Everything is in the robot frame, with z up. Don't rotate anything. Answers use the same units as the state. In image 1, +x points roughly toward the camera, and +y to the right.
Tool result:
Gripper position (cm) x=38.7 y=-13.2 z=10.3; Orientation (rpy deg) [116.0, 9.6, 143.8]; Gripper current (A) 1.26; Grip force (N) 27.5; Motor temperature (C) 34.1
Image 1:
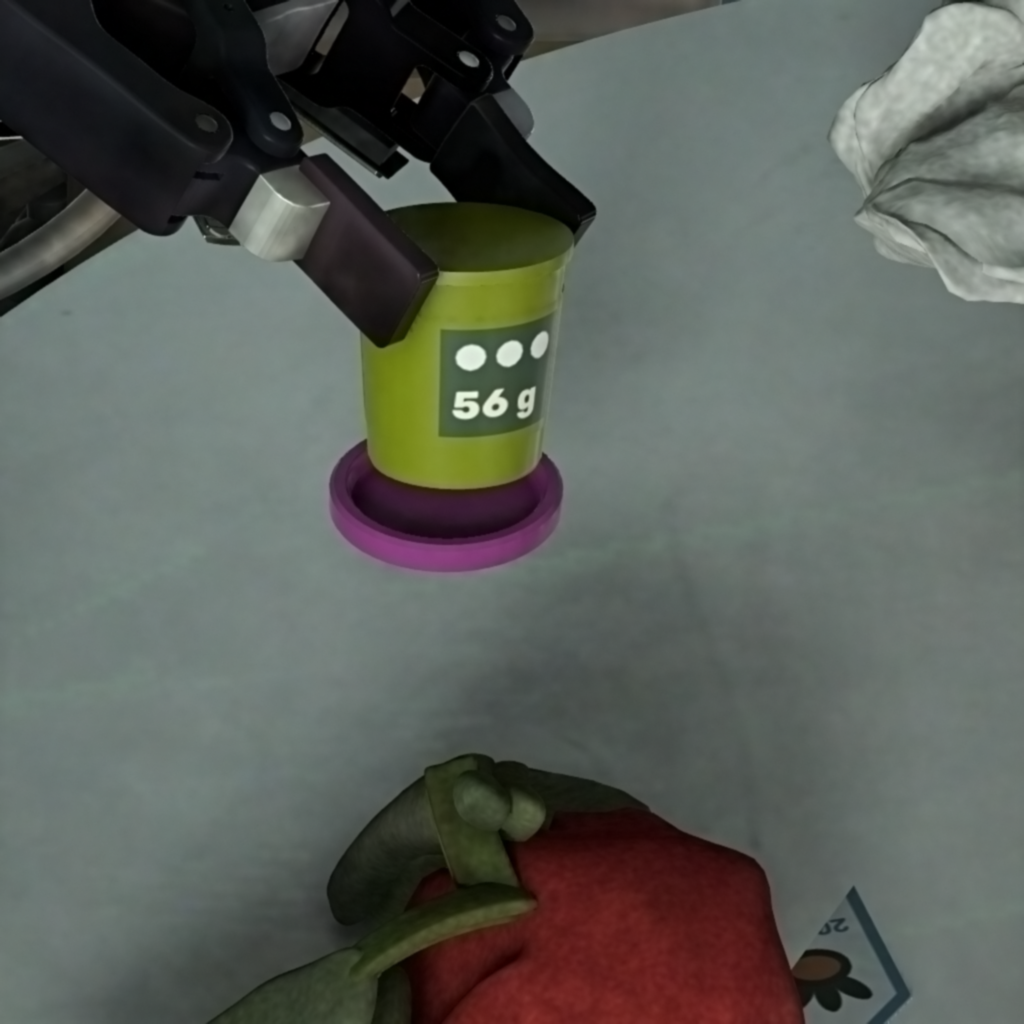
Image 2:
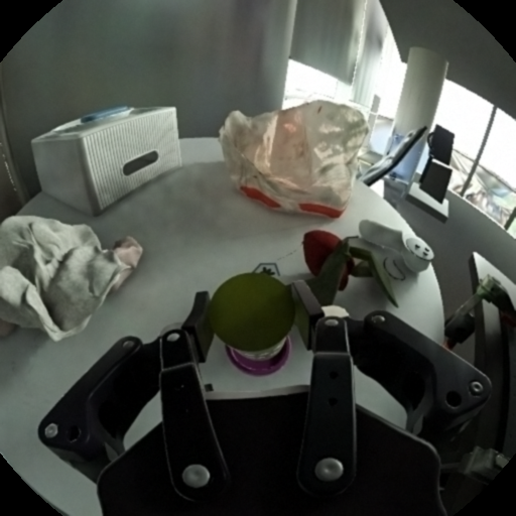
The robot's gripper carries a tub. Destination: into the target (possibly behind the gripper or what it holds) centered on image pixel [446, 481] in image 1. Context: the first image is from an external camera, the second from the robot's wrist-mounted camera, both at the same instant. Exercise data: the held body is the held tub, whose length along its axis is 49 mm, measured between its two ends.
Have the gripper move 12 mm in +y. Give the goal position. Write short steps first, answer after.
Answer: Now at x=38.7 y=-13.2 z=10.3
Move by x=0.0 y=1.2 z=0.0
x: 38.7 + 0.0 = 38.7
y: -13.2 + 1.2 = -12.0
z: 10.3 + 0.0 = 10.3
So: x=38.7 y=-12.0 z=10.3
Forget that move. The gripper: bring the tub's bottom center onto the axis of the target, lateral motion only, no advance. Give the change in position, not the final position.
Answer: x=-0.1 y=-0.2 z=0.0
